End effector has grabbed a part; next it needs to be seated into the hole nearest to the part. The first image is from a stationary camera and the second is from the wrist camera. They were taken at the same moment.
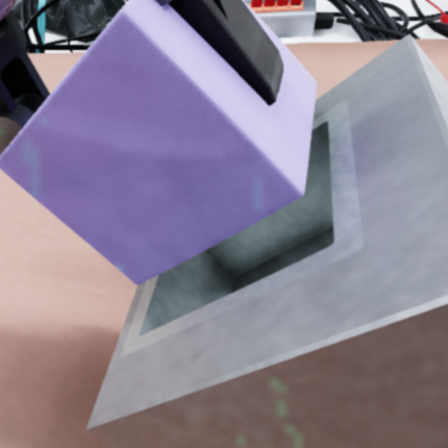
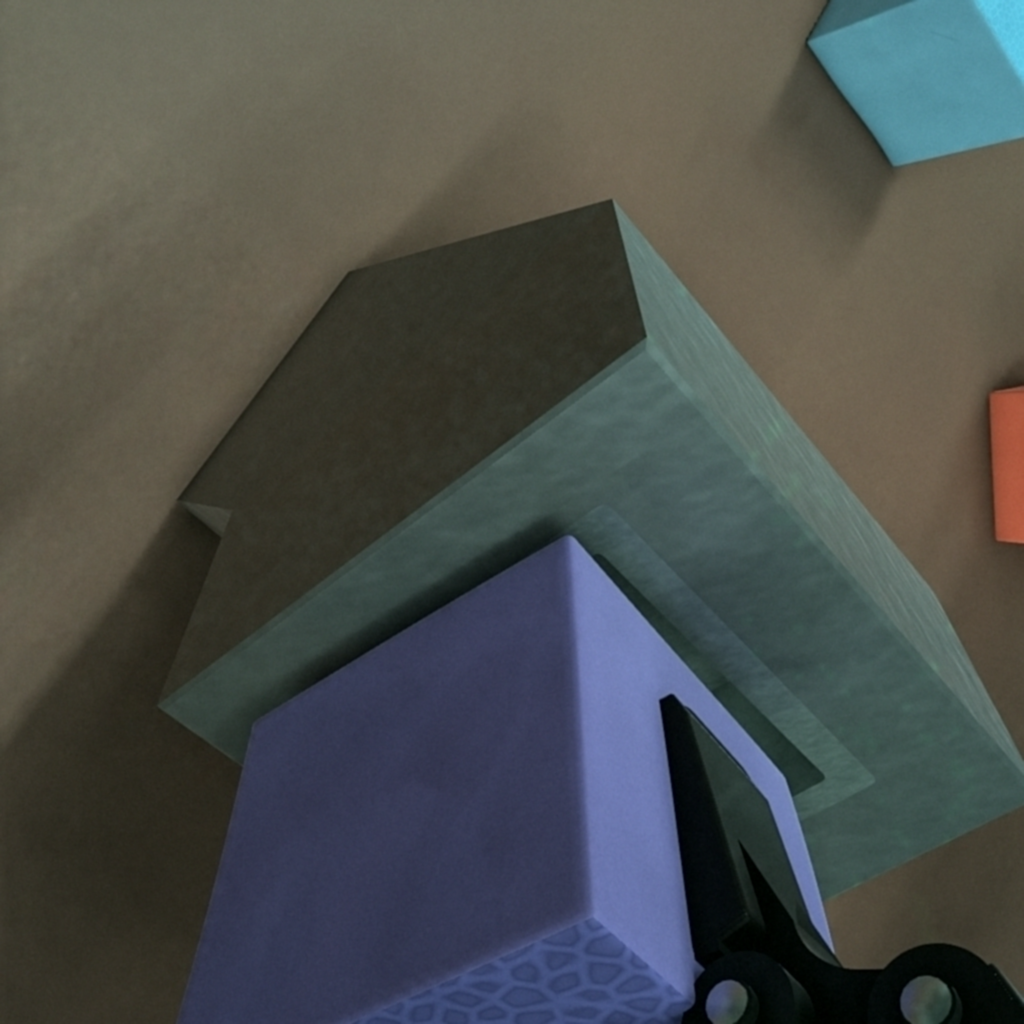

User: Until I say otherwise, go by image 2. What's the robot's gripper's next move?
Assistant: Turn the part 3.9° anticlockwise, as seen from its rear end. Move the part 7 mm to the right and 11 mm further from the camera. Then push it straight in.
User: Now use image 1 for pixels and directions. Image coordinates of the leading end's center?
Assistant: [225, 188]
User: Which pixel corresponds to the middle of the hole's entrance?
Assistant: [233, 229]
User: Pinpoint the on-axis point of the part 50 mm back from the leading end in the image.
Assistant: [111, 76]
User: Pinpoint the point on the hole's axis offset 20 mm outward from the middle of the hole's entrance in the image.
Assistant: [188, 185]
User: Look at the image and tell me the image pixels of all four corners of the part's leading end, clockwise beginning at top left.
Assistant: [178, 184], [318, 82], [305, 195], [136, 290]
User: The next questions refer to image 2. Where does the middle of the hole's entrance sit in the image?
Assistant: [569, 763]
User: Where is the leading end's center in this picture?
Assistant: [524, 749]
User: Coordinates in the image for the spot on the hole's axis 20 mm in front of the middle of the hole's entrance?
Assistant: [575, 860]
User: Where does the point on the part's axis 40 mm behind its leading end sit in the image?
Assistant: [526, 982]
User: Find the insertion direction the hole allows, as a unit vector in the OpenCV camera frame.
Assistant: [0.00, -0.55, 0.84]
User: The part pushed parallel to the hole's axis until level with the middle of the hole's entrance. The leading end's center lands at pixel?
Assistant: [524, 716]
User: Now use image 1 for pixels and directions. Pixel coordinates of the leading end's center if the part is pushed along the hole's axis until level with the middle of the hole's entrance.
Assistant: [240, 203]
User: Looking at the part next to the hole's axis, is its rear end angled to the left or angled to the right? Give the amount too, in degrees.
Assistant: left, 1.0°
